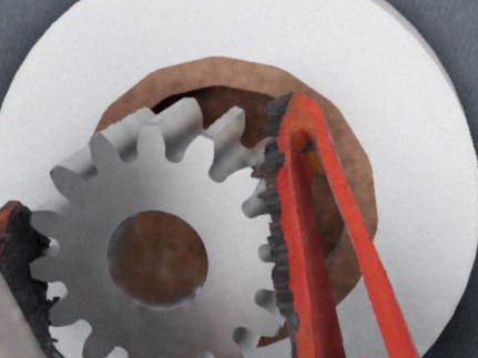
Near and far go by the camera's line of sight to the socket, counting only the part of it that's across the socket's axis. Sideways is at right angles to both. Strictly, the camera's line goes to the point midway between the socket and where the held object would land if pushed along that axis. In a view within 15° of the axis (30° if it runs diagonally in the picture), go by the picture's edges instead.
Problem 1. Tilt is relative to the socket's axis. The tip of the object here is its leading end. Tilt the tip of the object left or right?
Left

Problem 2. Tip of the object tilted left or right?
Right

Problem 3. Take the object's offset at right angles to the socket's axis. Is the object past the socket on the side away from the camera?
No

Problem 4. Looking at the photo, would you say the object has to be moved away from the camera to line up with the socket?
Yes

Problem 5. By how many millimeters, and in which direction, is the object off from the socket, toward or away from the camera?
3.1 mm toward the camera

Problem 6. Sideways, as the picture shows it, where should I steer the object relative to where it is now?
Further right

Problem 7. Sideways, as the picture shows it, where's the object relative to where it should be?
Too far left
